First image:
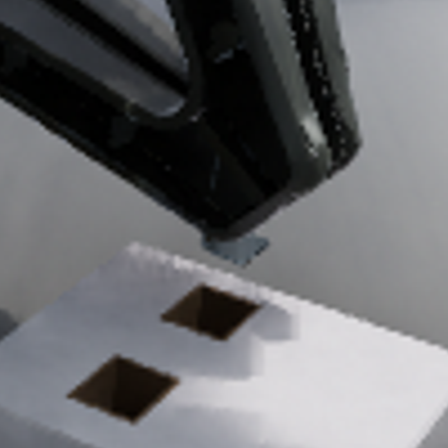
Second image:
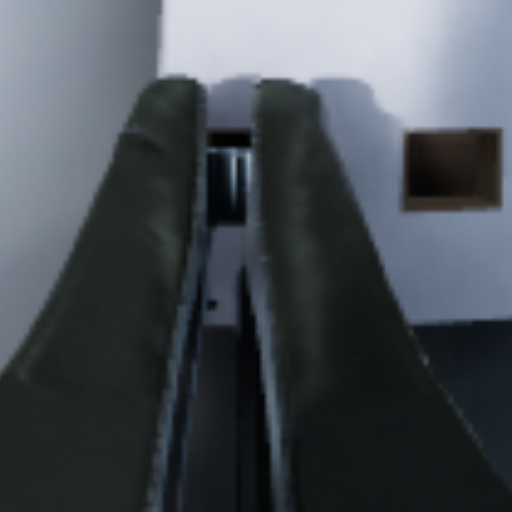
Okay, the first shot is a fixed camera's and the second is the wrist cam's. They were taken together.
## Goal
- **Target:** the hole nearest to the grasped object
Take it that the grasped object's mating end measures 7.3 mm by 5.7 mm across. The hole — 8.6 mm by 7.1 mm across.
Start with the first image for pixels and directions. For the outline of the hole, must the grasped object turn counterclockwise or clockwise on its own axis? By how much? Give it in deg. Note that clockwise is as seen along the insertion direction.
2° clockwise

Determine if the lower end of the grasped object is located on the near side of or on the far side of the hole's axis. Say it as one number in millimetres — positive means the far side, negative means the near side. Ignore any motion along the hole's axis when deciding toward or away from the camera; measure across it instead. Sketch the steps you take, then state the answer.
Leading end at [234, 247], hole at [211, 311]
Gap along the axis ≈ 6.5 mm
Pushed straight in, it lands at [226, 299]
Its miss has a component of 13.9 px to the far side
Scale that way ≈ 4.54 px/mm
Offset = 13.9 / 4.54 = 3.1 mm
Final answer: 3.1

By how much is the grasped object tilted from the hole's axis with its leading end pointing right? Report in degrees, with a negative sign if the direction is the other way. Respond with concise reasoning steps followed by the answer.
Leading end at [234, 247]
10 mm back along its center line: [257, 160]
If it were straight, that would be at [248, 160]
The difference has a component of 9.1 px right
At about 9.68 px/mm, that's 9.1 / 9.68 = 0.9 mm
Its rear end leans asin(0.9 / 10) = 5° that way, so its leading end points left
Final answer: -5

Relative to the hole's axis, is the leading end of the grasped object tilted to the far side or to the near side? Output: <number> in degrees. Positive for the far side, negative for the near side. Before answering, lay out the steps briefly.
If it were straight, the grasped object would be seen about 63° from end-on
It's seen about 65° from end-on
Its rear end leans 65 - 63 = 2° to the far side, so its leading end points to the near side
Final answer: -2

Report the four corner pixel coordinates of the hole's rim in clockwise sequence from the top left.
[164, 317], [202, 286], [257, 306], [222, 338]

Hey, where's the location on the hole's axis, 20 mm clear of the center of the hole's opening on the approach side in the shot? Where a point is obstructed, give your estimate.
[238, 138]

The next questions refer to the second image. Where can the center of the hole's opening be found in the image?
[255, 172]

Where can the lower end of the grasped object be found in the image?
[224, 179]

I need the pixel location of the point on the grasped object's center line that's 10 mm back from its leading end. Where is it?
[225, 184]

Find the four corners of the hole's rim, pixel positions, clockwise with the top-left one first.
[209, 134], [302, 135], [300, 208], [207, 207]

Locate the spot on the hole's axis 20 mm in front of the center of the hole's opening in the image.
[281, 200]

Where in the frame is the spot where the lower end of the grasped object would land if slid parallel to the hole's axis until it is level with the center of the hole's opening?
[219, 171]

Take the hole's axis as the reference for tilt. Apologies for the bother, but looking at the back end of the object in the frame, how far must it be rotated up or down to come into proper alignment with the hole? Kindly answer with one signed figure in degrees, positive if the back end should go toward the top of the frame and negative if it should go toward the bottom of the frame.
-4°

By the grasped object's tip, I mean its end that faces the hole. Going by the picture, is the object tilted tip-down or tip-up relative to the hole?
tip-down
